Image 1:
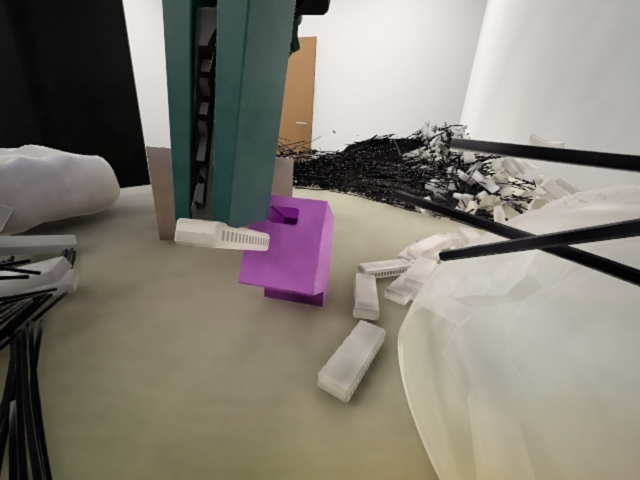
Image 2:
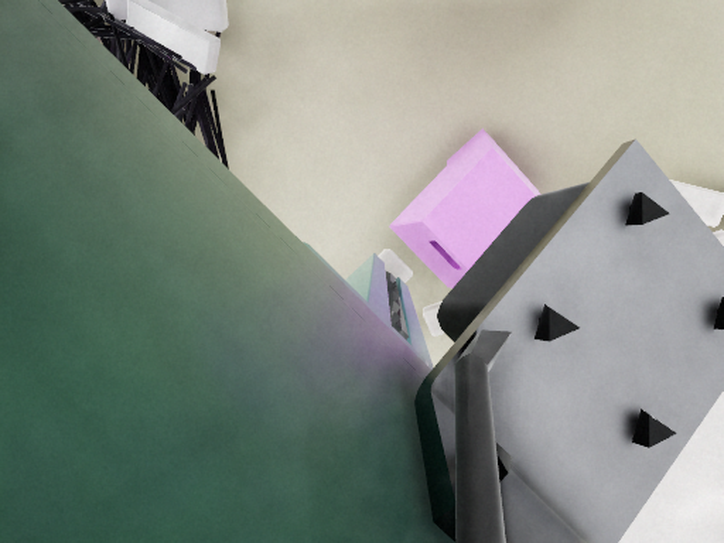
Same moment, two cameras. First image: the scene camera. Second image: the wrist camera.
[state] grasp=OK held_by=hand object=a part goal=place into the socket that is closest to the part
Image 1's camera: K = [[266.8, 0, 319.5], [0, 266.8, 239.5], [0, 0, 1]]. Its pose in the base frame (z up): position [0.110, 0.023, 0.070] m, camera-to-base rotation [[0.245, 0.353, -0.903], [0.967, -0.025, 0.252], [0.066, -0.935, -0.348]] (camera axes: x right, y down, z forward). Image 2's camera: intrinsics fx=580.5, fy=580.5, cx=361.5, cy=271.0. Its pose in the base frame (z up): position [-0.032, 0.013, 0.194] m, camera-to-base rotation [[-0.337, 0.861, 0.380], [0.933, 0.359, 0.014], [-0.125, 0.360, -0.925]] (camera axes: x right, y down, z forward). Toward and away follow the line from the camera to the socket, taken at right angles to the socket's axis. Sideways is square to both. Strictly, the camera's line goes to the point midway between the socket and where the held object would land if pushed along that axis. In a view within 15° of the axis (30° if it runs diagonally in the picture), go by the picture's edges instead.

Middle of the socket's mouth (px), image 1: (283, 215)
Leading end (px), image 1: (254, 241)
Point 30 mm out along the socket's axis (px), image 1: (249, 187)
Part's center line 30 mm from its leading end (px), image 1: (201, 233)
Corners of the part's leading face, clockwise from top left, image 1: (240, 231), (270, 234), (268, 251), (238, 248)
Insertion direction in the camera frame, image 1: [0.15, 0.14, 0.98]
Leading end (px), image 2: (400, 260)
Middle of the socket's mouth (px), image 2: (445, 255)
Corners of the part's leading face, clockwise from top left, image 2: (385, 247), (389, 247), (415, 273), (410, 272)
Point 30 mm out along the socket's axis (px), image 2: (369, 336)
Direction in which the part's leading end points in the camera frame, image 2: [0.69, -0.72, 0.05]
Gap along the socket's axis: 7.7 mm
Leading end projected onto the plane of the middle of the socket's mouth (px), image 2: (418, 241)
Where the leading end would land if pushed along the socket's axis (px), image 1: (263, 244)
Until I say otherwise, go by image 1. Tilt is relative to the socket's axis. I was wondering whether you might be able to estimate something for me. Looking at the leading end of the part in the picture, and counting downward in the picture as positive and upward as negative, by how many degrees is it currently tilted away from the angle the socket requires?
-4°
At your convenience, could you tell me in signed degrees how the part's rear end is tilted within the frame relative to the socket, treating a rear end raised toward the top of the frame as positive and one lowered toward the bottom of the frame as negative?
-4°
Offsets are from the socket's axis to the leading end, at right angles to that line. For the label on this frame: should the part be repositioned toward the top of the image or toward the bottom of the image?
Top
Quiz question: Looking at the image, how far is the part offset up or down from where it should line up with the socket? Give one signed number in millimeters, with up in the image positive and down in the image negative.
-12.6 mm
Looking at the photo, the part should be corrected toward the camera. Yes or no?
Yes
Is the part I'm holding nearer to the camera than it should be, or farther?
It's farther than it should be.
